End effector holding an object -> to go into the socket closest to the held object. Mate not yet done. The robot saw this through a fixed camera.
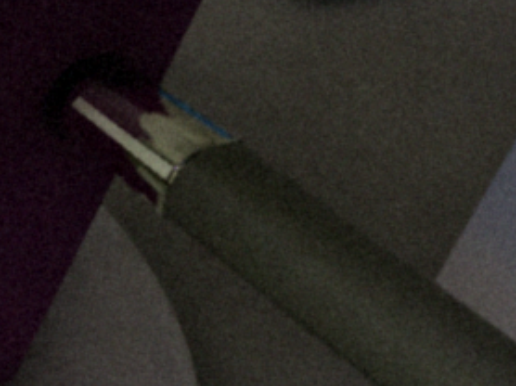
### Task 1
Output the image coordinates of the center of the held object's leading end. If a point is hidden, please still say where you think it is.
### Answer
(103, 98)
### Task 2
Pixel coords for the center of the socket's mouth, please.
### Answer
(90, 96)
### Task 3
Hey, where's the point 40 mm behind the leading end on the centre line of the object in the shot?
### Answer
(373, 313)
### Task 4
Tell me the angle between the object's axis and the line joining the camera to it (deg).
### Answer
60°
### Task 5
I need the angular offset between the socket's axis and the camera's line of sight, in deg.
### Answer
59°
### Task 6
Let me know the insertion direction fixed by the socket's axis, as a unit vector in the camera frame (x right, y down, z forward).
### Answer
[-0.70, -0.54, 0.47]
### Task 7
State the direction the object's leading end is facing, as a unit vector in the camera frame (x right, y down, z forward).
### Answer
[-0.68, -0.56, 0.46]
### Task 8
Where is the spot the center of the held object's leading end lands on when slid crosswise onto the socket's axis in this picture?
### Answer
(105, 107)
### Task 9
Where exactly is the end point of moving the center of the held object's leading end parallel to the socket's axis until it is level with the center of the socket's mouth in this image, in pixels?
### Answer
(88, 87)
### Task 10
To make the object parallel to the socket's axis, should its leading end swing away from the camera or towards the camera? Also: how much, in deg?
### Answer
0°
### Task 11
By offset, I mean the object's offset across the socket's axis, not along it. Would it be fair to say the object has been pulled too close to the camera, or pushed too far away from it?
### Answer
pulled
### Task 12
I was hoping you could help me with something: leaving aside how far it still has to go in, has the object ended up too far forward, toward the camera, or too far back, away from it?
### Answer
forward
